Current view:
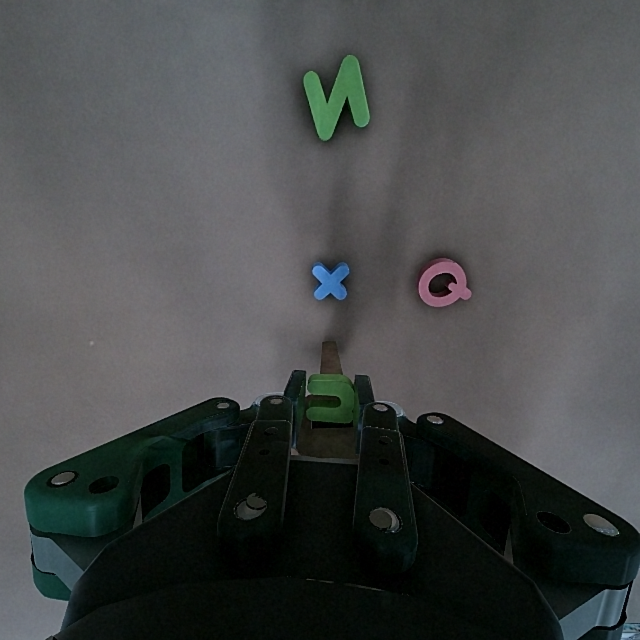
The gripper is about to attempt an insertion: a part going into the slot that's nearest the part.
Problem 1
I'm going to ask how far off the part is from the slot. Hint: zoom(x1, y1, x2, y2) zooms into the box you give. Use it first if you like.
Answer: zoom(280, 360, 380, 460)
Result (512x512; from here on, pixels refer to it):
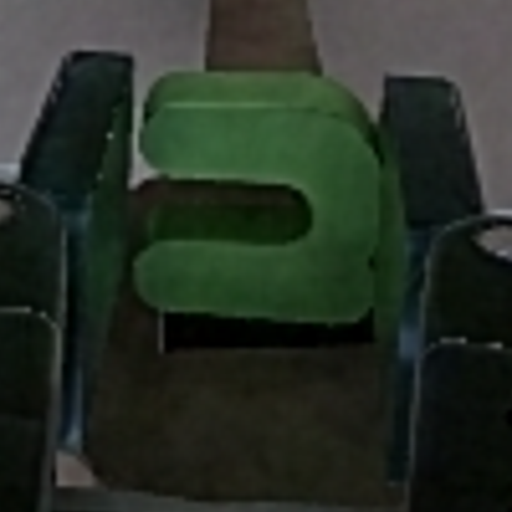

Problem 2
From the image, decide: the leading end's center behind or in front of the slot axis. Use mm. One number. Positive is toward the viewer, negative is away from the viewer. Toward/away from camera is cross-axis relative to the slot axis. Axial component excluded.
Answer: 3.2

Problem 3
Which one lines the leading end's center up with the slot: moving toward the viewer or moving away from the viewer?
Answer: Away

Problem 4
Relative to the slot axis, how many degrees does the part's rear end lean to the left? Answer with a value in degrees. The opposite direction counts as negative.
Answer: -1

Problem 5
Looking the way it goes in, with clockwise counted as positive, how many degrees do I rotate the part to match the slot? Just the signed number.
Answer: -3

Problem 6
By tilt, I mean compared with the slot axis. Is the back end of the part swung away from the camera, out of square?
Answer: Yes

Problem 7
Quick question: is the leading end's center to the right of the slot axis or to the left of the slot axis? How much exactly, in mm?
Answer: 1.9 mm left

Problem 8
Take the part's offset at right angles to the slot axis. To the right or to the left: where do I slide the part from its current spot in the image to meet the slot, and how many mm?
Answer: To the right, 1.9 mm

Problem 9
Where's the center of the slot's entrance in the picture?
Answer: (279, 313)

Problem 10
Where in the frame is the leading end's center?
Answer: (261, 302)

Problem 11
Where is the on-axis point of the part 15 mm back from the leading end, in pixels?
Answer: (262, 165)

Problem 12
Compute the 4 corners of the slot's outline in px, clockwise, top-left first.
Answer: (159, 285), (396, 278), (406, 343), (158, 351)

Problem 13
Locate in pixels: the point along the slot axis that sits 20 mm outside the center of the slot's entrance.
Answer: (277, 163)

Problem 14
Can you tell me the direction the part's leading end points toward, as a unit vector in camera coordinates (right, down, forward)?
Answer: [0.00, 0.97, 0.23]

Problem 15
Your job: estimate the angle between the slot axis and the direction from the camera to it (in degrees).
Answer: 45

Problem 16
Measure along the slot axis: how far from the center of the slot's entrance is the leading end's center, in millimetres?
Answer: 4.8 mm

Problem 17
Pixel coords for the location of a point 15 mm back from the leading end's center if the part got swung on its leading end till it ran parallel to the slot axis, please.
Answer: (258, 186)

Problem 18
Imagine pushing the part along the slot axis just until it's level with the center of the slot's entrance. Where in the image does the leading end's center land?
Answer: (261, 337)
